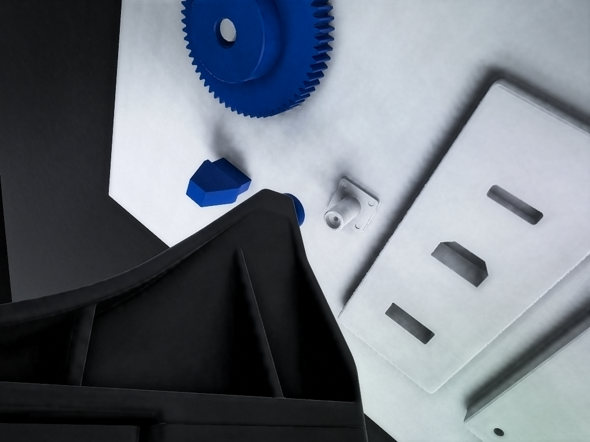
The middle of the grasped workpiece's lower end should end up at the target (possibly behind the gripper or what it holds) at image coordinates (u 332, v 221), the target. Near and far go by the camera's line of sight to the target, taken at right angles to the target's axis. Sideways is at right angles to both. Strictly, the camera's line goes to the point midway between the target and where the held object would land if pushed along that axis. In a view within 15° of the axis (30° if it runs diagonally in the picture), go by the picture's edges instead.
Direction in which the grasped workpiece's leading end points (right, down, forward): [0.59, -0.34, 0.73]
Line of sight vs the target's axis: 38.9°
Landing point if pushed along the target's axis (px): [297, 205]
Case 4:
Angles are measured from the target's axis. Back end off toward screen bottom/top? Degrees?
Toward screen top, 3.8°
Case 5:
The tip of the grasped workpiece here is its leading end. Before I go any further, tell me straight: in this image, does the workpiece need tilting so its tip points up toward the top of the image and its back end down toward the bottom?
Yes
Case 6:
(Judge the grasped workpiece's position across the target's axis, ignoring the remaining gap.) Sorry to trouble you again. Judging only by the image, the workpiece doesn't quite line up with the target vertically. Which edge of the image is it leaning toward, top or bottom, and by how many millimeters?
Top, 12.8 mm
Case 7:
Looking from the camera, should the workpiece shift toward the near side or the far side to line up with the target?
Near side
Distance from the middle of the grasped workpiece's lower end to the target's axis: 15.9 mm
